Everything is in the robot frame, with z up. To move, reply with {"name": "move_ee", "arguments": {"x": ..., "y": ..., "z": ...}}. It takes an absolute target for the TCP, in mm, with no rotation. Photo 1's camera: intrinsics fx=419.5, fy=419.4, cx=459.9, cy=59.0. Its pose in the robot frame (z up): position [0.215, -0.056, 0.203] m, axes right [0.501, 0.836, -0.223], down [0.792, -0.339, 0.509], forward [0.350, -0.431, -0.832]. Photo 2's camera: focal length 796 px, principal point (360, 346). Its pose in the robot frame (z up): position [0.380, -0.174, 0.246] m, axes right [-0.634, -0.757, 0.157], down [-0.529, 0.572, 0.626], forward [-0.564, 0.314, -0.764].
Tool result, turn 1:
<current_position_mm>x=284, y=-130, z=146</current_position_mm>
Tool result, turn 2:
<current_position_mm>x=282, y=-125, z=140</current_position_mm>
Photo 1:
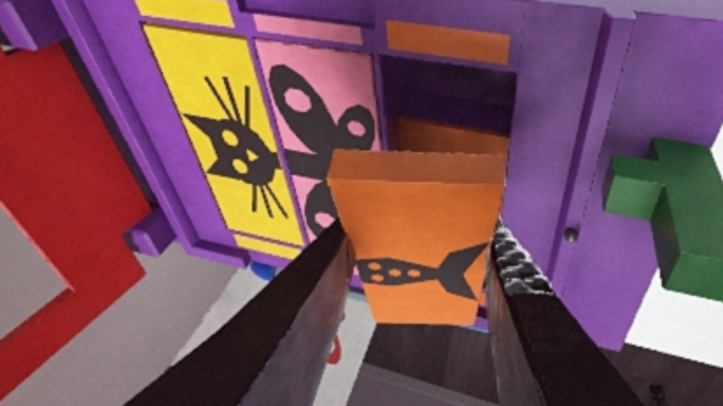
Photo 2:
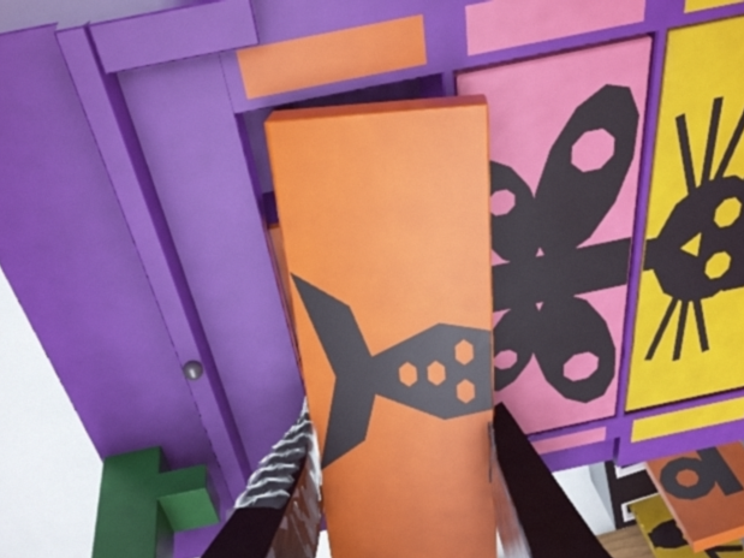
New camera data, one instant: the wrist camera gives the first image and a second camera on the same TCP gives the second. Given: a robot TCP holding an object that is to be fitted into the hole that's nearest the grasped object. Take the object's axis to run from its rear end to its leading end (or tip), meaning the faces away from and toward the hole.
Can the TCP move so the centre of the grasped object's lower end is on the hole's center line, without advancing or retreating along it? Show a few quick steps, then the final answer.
Now at x=282, y=-125, z=140
Move by x=-1, y=3, z=0
x: 282 - 1 = 281
y: -125 + 3 = -122
z: 140 + 0 = 140
Answer: {"name": "move_ee", "arguments": {"x": 281, "y": -122, "z": 140}}
